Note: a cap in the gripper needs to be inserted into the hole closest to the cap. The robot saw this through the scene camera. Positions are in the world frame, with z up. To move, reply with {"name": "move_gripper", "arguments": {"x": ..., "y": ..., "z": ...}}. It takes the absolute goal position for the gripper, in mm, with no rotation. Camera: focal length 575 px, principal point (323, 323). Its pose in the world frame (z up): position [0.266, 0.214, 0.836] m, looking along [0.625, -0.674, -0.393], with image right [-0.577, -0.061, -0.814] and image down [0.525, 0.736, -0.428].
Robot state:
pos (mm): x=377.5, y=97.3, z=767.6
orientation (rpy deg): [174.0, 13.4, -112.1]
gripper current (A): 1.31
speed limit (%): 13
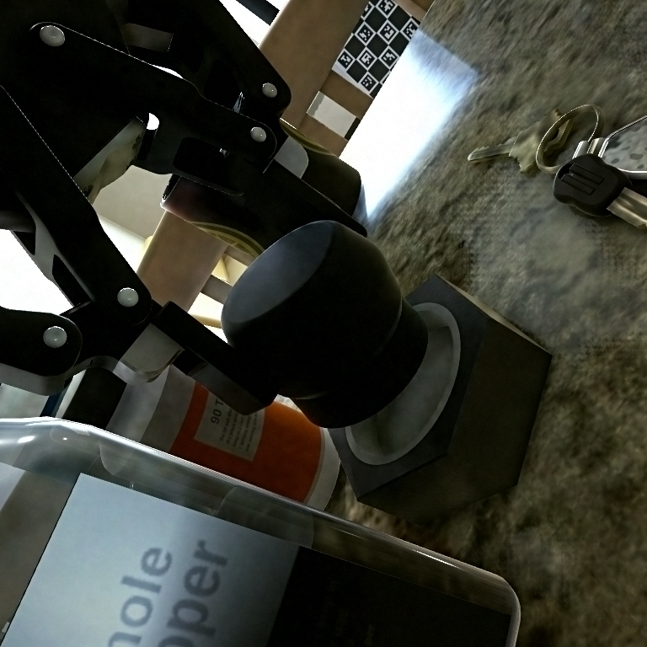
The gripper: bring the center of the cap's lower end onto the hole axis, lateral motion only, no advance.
{"name": "move_gripper", "arguments": {"x": 374.7, "y": 99.2, "z": 767.6}}

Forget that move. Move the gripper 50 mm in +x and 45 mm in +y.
{"name": "move_gripper", "arguments": {"x": 427.5, "y": 142.3, "z": 767.6}}
